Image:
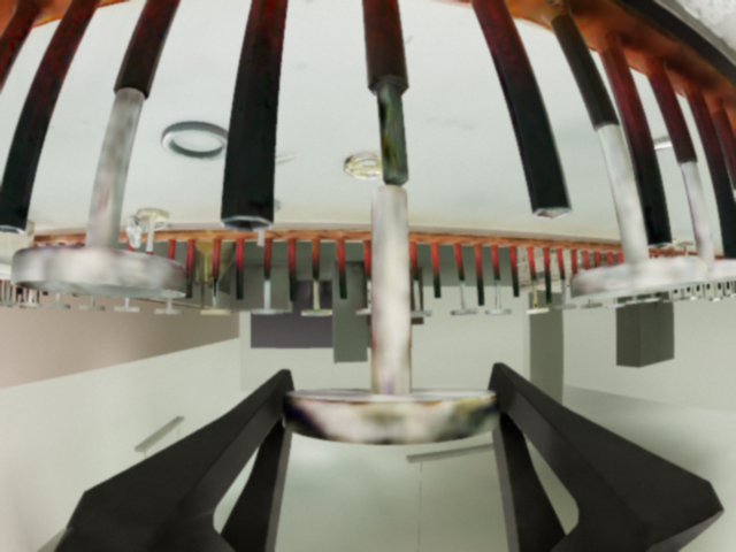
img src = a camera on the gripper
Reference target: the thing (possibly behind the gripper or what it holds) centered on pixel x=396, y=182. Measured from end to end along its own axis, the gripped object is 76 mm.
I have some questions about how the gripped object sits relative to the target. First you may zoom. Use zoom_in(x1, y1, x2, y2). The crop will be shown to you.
zoom_in(320, 140, 460, 280)
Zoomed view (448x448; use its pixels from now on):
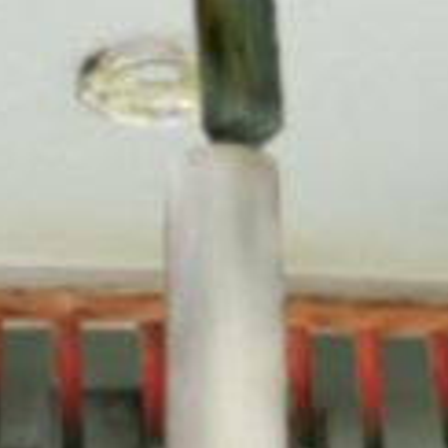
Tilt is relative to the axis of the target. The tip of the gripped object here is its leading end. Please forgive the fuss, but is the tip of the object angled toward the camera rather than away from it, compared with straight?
No
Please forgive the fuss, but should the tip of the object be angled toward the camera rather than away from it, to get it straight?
Yes
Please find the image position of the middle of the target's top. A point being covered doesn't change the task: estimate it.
[243, 136]
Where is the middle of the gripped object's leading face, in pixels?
[221, 171]
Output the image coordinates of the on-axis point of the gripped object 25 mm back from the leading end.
[225, 392]
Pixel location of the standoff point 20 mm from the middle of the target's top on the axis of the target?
[250, 317]
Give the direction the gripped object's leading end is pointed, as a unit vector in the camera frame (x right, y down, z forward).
[0.00, -0.97, 0.26]
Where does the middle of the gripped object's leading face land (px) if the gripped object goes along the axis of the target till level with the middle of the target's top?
[220, 142]
